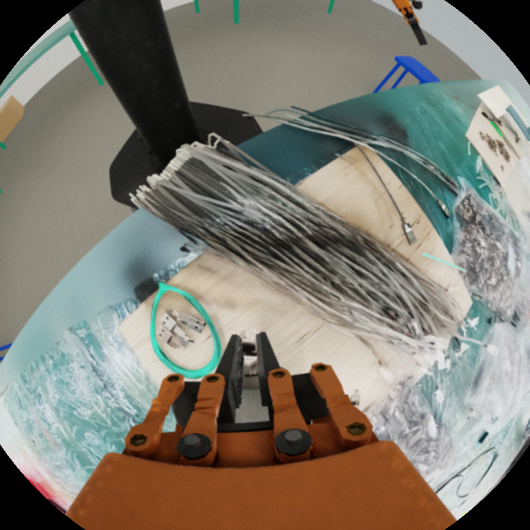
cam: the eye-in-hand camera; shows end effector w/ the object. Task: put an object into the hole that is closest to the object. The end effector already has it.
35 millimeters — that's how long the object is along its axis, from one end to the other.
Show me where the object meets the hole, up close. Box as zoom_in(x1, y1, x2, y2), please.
zoom_in(190, 300, 290, 400)
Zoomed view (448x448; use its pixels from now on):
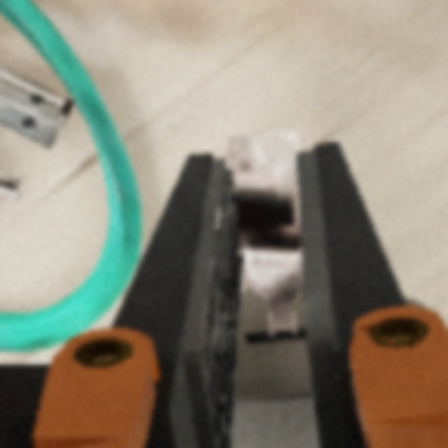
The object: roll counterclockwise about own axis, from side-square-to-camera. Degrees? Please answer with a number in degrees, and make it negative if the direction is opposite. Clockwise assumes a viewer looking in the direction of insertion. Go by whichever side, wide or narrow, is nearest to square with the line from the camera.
-3
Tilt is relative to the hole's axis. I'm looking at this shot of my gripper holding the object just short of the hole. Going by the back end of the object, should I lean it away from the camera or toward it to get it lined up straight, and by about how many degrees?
Toward the camera, 7°
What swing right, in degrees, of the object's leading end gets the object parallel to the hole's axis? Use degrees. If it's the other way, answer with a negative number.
0
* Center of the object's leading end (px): (283, 332)
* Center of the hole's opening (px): (281, 335)
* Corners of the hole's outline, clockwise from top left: (244, 333), (318, 326), (319, 337), (242, 344)
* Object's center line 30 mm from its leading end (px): (264, 163)
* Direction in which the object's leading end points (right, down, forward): [0.11, 0.96, -0.26]
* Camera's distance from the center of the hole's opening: 17.9 cm
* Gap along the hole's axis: 1.9 mm
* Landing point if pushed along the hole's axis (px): (285, 342)
